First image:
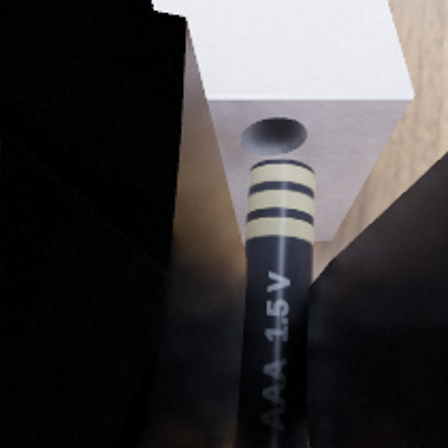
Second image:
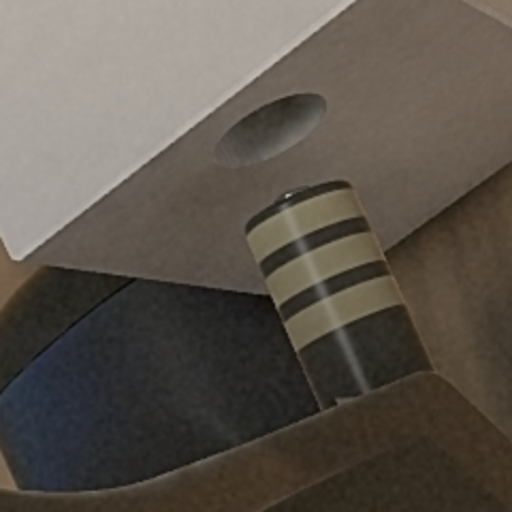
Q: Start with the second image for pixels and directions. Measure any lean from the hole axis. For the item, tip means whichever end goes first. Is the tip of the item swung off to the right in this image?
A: Yes.

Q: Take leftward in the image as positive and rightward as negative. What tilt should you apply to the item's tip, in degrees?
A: 4.7°

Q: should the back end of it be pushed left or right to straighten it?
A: right

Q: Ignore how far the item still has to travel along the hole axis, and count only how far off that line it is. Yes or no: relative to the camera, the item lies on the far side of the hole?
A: No

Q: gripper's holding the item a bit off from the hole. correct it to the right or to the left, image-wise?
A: to the right

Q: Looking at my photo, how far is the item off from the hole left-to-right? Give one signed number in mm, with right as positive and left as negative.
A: -1 mm

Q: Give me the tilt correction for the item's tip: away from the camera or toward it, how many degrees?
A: Away from the camera, 9.4°

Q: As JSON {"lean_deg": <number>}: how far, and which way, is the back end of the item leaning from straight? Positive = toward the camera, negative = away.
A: {"lean_deg": -9.4}
